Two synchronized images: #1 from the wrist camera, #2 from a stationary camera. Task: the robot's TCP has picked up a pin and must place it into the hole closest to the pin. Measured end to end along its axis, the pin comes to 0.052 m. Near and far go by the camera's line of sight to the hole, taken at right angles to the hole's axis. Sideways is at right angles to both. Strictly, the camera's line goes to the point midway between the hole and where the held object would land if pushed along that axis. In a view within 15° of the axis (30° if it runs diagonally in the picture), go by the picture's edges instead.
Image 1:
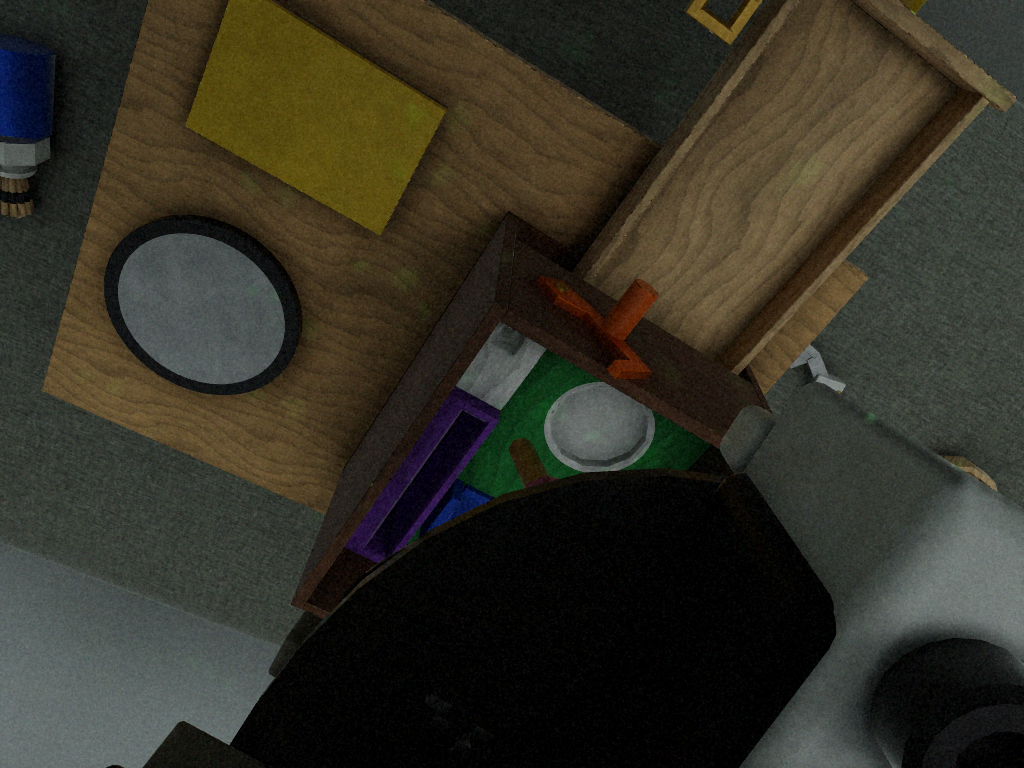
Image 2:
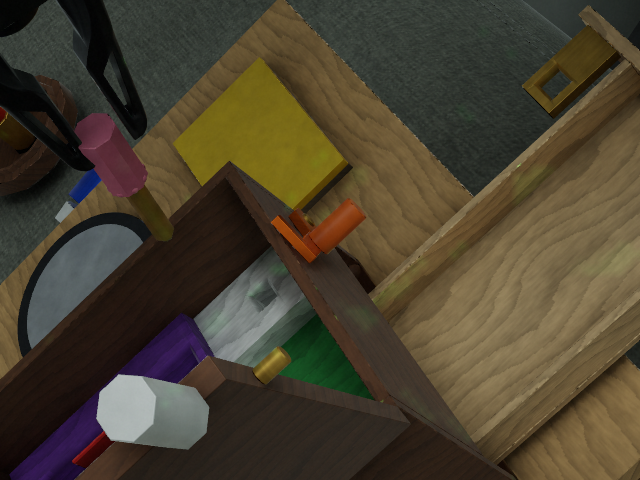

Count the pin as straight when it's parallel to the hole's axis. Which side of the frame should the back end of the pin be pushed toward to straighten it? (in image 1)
Left
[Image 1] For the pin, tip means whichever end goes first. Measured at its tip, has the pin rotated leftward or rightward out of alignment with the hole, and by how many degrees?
Leftward, 12°
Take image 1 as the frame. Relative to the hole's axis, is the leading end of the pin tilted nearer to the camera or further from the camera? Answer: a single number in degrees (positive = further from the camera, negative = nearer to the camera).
+12
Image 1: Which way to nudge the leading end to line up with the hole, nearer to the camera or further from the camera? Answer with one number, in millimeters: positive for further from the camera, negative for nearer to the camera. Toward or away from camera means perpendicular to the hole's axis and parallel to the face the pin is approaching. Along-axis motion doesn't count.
-2.3
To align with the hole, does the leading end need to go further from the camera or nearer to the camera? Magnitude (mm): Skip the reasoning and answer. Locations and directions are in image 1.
Nearer, 2.3 mm
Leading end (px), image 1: (518, 444)
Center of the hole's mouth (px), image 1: (508, 340)
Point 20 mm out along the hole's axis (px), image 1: (504, 371)
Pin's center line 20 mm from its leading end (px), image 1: (535, 479)
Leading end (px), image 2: (167, 236)
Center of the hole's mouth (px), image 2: (262, 295)
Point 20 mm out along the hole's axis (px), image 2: (225, 270)
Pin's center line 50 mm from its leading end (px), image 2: (96, 134)
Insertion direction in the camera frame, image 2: [0.53, 0.41, 0.74]
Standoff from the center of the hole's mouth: 52.7 mm
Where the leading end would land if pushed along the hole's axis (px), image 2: (271, 306)
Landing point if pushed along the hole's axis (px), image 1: (524, 348)
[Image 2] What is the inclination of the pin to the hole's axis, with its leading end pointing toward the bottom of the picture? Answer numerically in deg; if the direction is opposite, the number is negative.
+13
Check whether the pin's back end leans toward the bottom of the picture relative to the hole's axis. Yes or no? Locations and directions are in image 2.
No
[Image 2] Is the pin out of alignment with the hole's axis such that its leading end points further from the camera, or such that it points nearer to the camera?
Further
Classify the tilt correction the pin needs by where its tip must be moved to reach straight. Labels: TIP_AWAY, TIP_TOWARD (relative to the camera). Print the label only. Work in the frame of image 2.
TIP_TOWARD
